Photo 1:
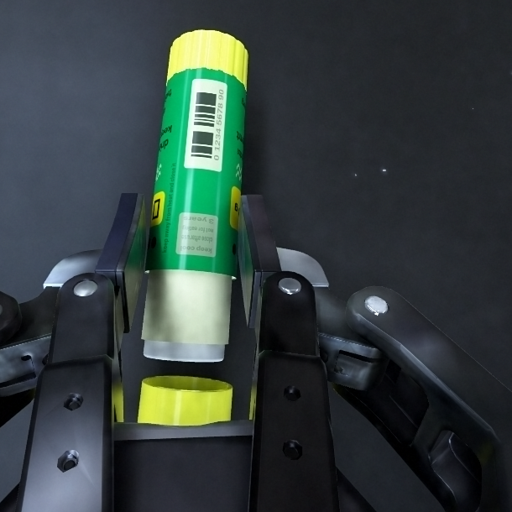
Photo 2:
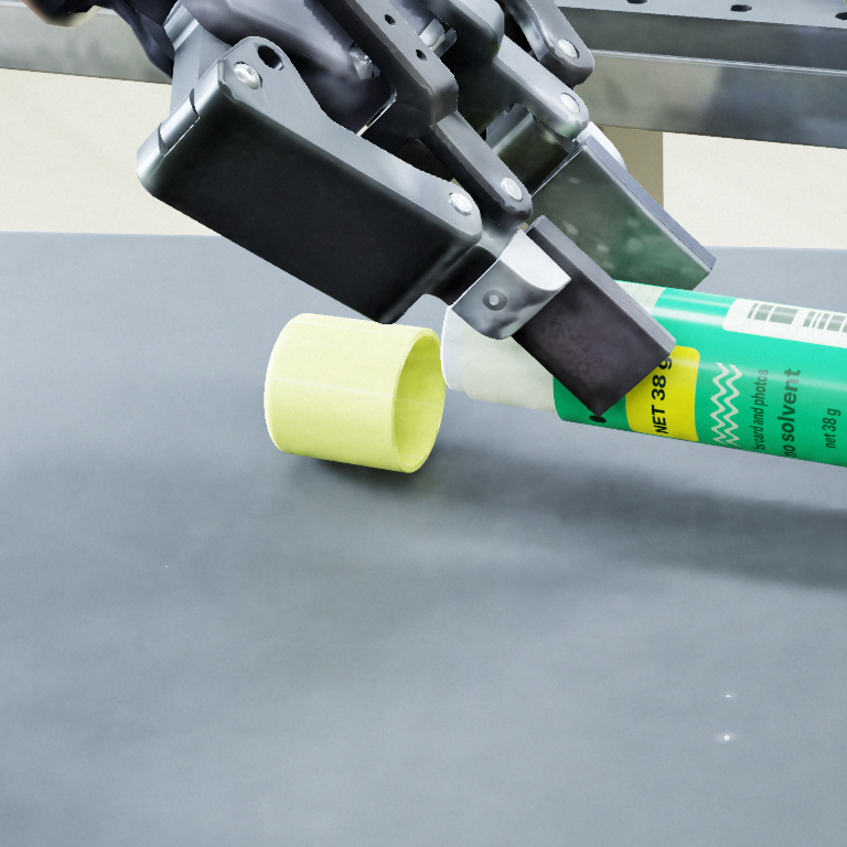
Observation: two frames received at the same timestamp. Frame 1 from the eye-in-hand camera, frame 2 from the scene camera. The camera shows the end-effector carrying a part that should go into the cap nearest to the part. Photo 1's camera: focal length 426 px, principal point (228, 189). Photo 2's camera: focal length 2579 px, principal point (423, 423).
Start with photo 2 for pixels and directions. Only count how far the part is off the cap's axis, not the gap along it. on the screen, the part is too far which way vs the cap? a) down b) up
b
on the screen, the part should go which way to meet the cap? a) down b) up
a
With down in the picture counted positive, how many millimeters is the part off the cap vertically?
-15.6 mm
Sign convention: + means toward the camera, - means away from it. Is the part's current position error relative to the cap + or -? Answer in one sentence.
The error is +.
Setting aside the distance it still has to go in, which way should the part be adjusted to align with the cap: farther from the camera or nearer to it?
Farther
